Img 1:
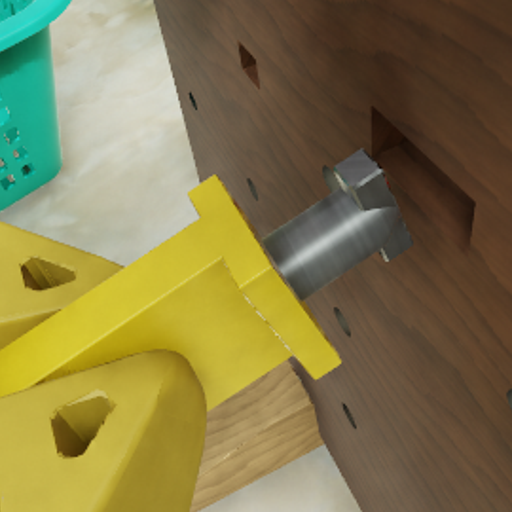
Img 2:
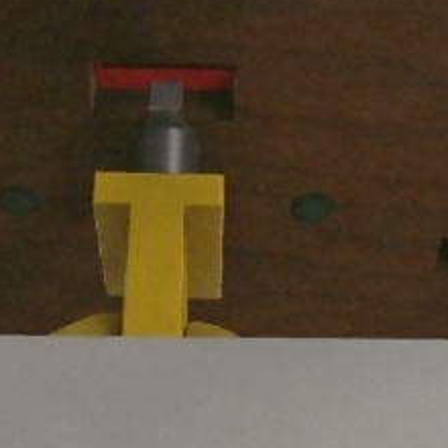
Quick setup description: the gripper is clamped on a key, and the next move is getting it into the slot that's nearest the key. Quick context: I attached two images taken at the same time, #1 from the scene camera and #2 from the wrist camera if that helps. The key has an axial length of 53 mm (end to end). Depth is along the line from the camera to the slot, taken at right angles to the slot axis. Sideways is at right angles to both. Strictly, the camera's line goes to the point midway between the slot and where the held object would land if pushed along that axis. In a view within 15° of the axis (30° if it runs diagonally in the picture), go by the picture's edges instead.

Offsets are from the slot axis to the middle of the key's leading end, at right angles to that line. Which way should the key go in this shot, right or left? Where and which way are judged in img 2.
It should go left.
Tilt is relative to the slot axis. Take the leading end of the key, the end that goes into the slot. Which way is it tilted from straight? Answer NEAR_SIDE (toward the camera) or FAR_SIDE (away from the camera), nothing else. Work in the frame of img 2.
NEAR_SIDE
